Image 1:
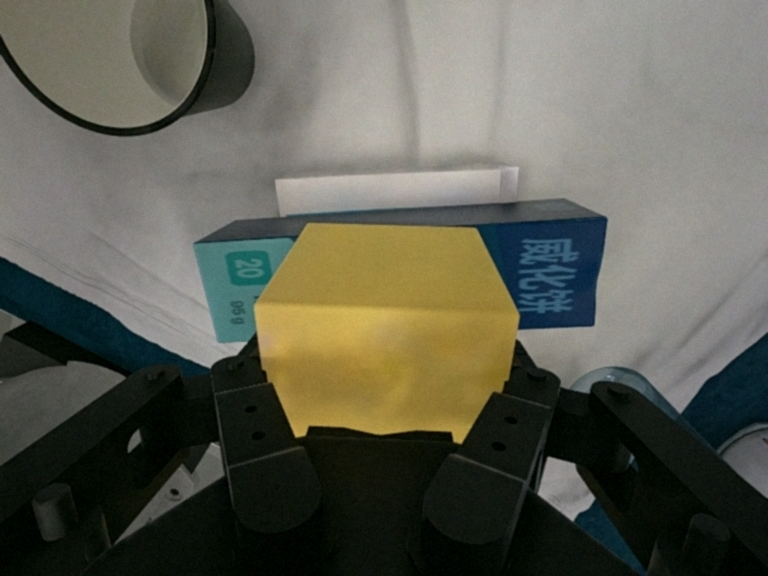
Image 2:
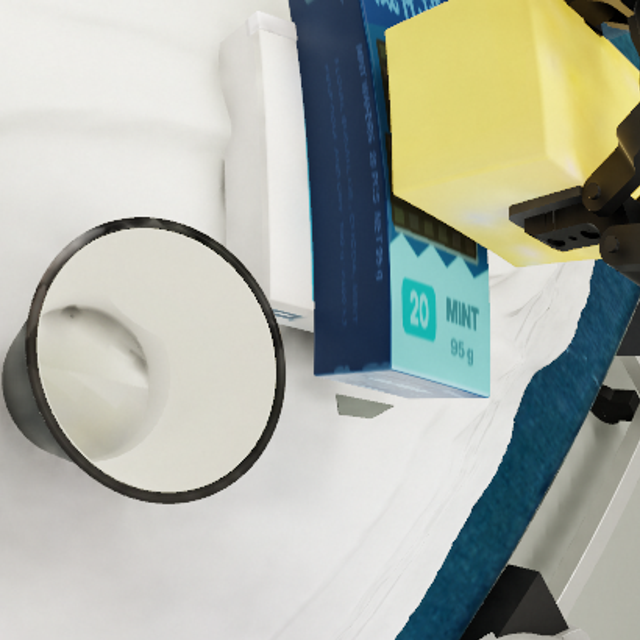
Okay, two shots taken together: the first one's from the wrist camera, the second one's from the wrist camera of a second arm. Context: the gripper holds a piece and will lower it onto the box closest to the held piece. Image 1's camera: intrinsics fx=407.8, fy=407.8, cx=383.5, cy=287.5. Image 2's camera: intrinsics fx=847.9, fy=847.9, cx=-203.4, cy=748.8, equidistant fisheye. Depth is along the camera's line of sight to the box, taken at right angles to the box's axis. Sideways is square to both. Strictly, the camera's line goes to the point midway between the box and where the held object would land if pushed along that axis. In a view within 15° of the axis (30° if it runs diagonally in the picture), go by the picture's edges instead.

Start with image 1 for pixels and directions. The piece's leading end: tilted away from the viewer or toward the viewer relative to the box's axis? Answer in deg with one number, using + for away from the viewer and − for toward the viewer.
-5
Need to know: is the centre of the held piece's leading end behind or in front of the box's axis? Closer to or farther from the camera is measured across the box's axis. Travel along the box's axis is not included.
behind
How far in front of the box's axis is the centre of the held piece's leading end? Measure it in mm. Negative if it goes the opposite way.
-2.6
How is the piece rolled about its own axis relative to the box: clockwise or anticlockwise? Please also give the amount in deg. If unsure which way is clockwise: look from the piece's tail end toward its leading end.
clockwise, 6°
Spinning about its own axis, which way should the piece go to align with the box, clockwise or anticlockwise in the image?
It should go anticlockwise.
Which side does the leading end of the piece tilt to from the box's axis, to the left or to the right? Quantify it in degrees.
left, 1°
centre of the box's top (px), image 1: (396, 286)
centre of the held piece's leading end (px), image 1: (389, 299)
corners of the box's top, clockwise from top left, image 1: (190, 242), (610, 216), (595, 328), (216, 344)
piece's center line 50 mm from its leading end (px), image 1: (385, 368)
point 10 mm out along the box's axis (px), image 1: (395, 294)
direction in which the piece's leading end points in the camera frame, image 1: [0.03, -0.44, 0.90]
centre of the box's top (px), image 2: (433, 146)
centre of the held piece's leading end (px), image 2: (456, 149)
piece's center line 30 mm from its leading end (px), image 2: (514, 132)
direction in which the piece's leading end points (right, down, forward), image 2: [-0.09, -0.32, 0.94]
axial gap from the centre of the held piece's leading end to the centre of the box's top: 10.7 mm
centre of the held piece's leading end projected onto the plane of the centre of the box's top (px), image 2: (438, 155)
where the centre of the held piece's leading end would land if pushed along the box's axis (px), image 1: (389, 290)
